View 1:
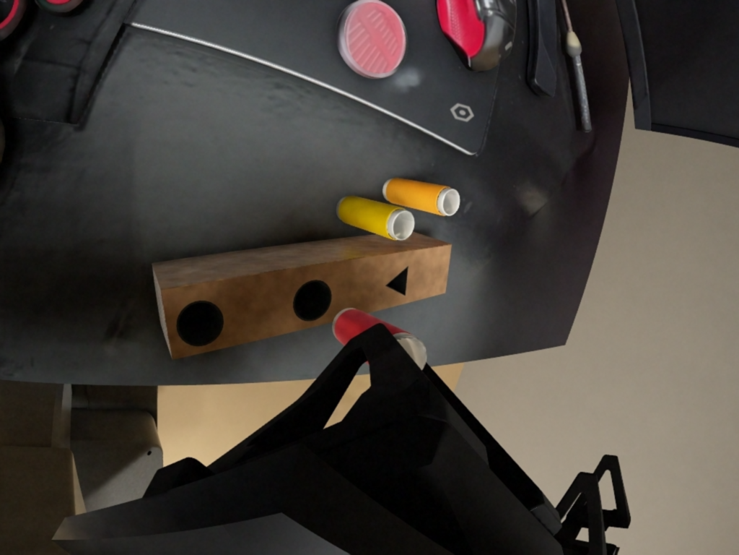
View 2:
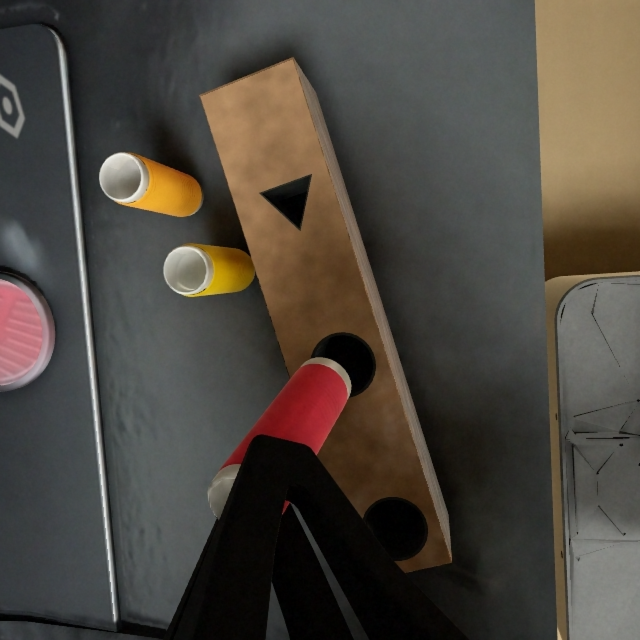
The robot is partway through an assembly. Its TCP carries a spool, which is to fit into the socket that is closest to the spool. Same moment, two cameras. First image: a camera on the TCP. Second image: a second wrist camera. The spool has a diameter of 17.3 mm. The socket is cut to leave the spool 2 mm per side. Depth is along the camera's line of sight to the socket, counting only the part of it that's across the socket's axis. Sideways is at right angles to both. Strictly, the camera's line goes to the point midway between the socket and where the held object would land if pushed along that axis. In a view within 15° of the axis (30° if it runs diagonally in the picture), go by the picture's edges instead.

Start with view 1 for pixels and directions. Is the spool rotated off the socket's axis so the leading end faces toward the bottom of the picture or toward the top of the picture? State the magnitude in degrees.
Down, 1°

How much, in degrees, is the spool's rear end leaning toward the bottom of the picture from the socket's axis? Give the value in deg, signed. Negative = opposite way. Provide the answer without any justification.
-1

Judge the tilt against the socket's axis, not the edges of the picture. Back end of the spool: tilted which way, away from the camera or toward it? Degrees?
Toward the camera, 21°

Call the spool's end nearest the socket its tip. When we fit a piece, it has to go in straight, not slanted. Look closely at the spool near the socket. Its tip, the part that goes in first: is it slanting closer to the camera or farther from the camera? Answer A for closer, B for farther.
B

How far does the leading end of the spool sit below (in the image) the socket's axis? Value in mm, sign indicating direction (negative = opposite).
-0.6

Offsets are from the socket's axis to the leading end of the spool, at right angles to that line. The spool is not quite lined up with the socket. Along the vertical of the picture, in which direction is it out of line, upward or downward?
Upward

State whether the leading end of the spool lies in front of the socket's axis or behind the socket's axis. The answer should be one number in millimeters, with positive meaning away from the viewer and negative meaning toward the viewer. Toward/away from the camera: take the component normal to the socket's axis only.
0.0
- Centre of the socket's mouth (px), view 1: (312, 300)
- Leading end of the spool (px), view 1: (349, 325)
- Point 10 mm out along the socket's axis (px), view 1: (322, 307)
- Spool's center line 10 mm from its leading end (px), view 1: (356, 330)
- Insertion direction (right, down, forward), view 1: [-0.59, -0.30, 0.75]
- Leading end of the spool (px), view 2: (324, 382)
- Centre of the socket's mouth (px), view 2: (342, 365)
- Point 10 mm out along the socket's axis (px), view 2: (338, 369)
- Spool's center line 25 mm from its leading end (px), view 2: (294, 427)
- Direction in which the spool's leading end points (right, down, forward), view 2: [0.32, -0.39, 0.86]
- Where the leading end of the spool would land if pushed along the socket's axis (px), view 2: (341, 364)
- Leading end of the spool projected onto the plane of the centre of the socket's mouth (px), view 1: (313, 300)

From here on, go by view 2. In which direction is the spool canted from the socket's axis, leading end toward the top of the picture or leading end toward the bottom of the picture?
Up
